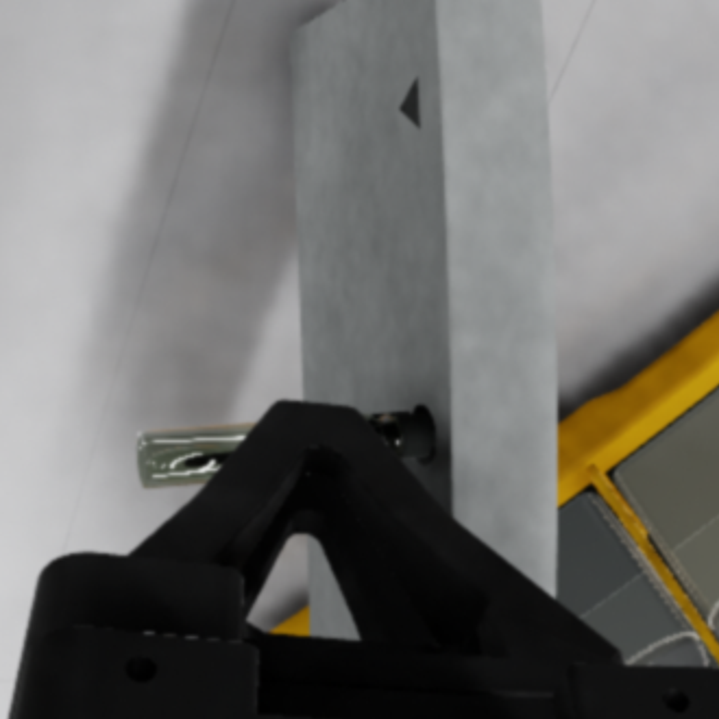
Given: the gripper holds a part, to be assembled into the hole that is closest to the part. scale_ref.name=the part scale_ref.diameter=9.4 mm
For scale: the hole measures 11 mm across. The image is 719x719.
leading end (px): (425, 434)
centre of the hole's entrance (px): (422, 434)
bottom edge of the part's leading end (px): (427, 457)
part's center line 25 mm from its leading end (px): (290, 447)
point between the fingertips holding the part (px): (311, 433)
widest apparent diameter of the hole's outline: 61 px
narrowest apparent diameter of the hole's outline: 26 px
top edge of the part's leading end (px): (423, 412)
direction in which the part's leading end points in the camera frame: [0.96, -0.06, 0.27]
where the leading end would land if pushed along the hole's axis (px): (428, 434)
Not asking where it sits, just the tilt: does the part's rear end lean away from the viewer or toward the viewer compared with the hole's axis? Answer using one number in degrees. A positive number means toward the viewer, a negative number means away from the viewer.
-1
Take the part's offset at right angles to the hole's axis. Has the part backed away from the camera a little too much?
No
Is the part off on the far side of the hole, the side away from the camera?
No
